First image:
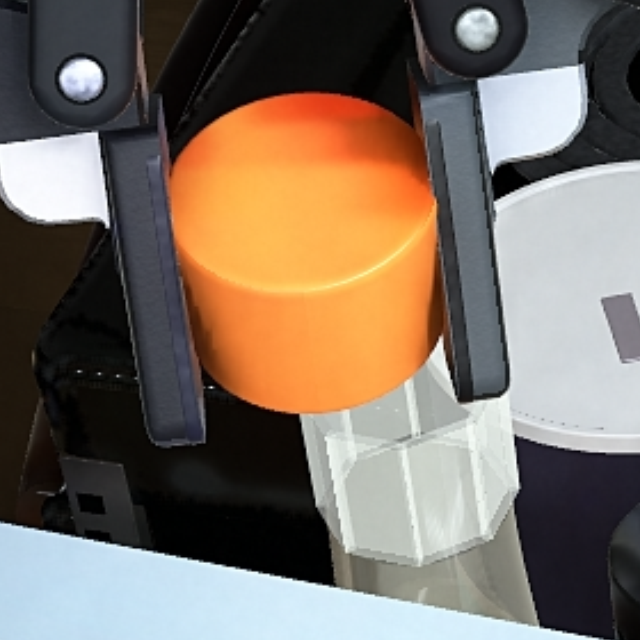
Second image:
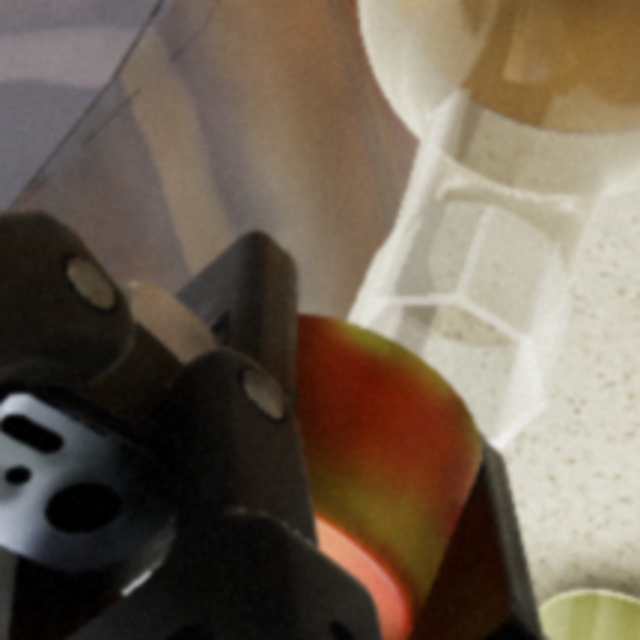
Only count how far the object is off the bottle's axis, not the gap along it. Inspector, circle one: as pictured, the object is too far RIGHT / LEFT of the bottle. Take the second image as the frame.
Left
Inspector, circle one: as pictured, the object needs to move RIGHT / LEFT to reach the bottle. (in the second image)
Right
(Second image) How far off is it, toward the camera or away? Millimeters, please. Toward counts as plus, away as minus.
+3 mm
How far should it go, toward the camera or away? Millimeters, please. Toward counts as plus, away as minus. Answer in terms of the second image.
-3 mm
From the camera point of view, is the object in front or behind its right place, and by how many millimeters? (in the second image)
In front, 3 mm
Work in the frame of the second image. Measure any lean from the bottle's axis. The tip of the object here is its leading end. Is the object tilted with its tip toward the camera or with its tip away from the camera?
It's tilted 11° with its tip toward the camera.
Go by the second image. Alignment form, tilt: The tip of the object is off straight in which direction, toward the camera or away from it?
The tip is off straight by 11° toward the camera.
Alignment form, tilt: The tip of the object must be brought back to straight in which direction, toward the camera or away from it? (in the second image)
The tip must be brought back 11° away from the camera.
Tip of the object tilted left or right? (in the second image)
Right
